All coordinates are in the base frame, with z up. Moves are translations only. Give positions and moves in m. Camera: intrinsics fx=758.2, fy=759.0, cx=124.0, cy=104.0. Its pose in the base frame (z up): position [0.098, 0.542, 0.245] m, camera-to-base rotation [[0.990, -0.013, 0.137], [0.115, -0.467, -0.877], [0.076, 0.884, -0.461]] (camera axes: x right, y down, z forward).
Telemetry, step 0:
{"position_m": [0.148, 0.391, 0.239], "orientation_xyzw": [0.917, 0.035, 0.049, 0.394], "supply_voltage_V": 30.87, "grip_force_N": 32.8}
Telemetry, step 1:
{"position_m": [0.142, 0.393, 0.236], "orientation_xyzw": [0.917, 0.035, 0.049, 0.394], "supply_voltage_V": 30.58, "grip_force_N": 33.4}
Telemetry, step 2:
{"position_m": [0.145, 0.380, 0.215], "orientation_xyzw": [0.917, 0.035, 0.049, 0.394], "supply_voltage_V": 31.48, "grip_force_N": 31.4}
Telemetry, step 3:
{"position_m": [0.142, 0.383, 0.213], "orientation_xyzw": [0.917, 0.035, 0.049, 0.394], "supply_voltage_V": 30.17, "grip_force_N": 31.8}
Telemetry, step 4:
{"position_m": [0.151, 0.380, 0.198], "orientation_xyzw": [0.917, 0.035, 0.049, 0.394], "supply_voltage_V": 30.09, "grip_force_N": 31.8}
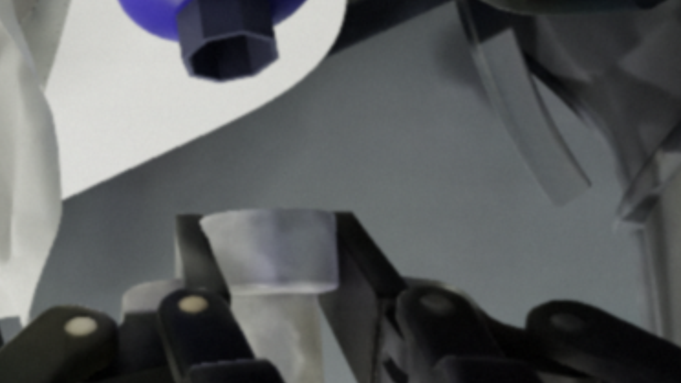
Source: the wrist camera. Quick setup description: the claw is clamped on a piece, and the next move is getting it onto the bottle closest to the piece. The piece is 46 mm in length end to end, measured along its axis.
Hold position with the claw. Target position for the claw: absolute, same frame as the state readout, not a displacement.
[0.151, 0.380, 0.198]
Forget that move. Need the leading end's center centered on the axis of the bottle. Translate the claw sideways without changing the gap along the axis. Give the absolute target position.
[0.147, 0.385, 0.198]
